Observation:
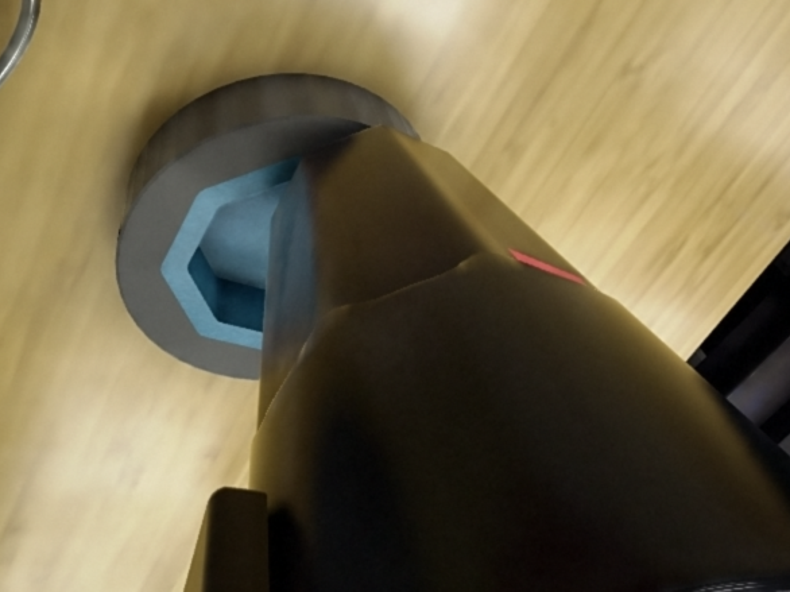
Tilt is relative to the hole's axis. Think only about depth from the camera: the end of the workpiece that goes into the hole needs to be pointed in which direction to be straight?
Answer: Toward the camera
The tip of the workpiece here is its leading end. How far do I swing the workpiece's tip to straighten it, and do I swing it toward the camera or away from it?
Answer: 11°, toward the camera
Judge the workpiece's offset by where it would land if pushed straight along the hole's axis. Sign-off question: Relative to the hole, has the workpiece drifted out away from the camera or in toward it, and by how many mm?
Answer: In toward the camera, 15 mm
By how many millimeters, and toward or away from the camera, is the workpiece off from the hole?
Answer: 15 mm toward the camera.
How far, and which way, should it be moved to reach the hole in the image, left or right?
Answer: 24 mm left
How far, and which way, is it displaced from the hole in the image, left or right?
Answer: 24 mm right
